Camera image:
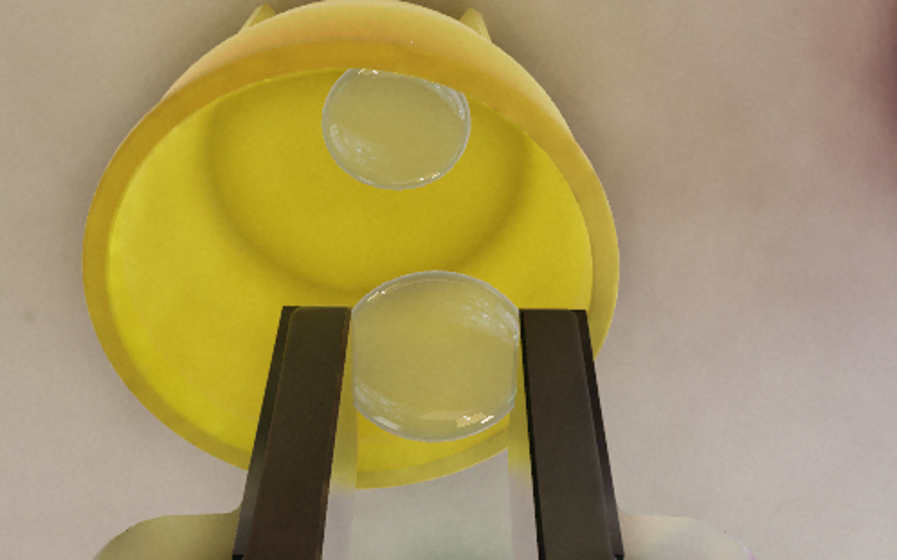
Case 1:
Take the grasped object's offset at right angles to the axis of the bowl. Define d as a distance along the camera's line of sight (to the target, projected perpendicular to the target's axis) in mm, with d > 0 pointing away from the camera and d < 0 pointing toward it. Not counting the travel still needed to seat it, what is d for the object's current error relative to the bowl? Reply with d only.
2.2

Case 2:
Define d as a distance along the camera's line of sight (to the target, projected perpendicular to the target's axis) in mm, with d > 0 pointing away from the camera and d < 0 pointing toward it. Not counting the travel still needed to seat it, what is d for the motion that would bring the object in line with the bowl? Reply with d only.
-2.2

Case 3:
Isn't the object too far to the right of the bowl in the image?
Yes

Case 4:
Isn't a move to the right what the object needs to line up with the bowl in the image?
No

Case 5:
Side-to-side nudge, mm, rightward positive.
-9.3 mm
